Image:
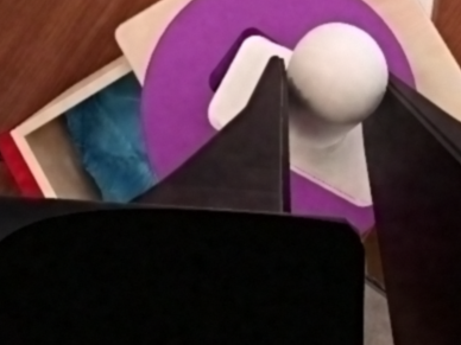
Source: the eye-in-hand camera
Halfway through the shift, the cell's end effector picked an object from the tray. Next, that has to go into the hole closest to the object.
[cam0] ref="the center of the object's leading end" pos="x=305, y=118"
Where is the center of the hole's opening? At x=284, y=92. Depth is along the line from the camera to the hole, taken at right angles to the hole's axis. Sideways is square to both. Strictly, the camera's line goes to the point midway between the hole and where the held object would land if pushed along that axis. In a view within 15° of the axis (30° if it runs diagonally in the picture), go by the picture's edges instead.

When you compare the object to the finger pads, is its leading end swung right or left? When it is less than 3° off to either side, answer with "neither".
neither

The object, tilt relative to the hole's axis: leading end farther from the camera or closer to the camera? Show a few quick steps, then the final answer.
If it were straight, the object would be seen about 17° from end-on
It's seen about 14° from end-on
Its rear end leans 17 - 14 = 3° closer to the camera, so its leading end points farther from the camera
Answer: Farther

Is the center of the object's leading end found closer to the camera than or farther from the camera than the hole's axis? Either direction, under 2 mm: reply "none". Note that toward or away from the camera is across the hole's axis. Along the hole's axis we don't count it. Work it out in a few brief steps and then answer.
Leading end at x=305, y=118, hole at x=284, y=92
Gap along the axis ≈ 41.3 mm
Pushed straight in, it lands at x=285, y=150
Its miss has a component of 49.9 px closer to the camera
Scale that way ≈ 3.0 px/mm
Offset = 49.9 / 3.0 = 16.6 mm
Answer: Closer

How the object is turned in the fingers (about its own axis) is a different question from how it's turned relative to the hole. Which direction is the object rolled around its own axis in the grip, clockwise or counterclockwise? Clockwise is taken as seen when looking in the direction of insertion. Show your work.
Across its leading end, its midline runs from x=226, y=77 to x=387, y=162
Square in the fingers, that would run from x=215, y=111 to x=392, y=125
So it's rolled about 22° clockwise
Answer: Clockwise

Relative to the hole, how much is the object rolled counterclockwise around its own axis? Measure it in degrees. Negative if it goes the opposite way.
+8

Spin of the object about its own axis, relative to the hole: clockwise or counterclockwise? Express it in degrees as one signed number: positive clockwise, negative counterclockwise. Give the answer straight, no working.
-8

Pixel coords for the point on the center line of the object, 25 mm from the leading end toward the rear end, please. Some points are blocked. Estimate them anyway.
x=320, y=96

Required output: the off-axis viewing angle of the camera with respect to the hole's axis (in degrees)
18

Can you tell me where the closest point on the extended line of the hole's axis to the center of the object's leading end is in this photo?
x=301, y=50

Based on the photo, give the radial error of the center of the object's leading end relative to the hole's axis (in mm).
19.0
